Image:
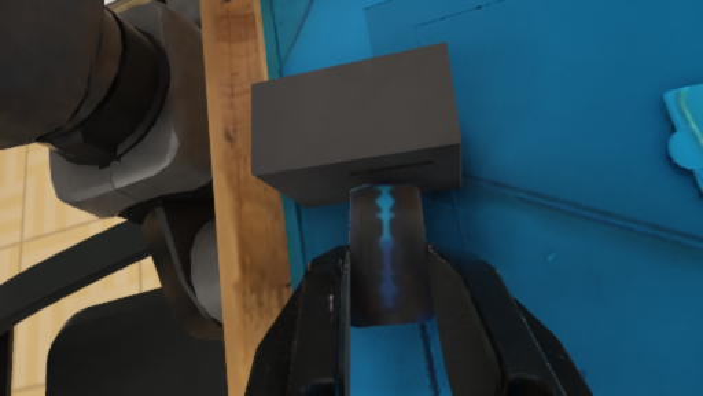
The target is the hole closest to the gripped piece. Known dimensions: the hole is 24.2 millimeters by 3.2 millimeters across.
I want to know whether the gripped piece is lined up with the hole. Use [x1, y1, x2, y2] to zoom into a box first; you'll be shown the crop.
[250, 130, 510, 390]
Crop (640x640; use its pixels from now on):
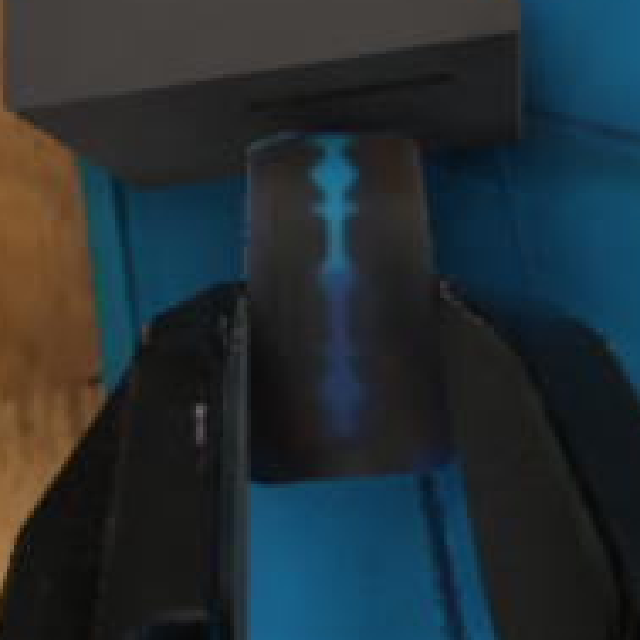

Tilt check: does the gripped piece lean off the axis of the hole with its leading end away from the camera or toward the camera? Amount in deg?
Away, 9.2 degrees

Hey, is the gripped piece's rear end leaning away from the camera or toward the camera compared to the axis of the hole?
Toward

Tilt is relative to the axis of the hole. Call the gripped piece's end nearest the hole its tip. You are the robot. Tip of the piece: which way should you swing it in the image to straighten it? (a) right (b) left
b

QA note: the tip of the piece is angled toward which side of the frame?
Right

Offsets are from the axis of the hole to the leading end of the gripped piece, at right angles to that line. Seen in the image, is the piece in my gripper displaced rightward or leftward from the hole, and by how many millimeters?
Leftward, 2 mm

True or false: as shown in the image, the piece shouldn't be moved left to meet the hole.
True

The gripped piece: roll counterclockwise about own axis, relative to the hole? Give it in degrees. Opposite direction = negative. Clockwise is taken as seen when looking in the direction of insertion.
-13.5

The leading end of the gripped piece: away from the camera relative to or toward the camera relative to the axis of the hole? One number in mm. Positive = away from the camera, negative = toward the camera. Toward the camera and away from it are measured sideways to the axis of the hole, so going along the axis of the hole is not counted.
5

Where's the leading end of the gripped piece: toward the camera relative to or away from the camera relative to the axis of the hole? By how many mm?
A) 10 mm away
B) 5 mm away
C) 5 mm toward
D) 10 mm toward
B
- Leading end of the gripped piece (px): (332, 132)
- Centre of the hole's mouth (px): (347, 92)
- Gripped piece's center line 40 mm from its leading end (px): (344, 474)
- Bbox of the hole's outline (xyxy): [244, 72, 452, 111]
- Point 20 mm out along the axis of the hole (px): (363, 260)
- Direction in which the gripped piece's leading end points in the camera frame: [0.00, -0.91, 0.42]
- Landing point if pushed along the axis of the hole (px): (330, 108)
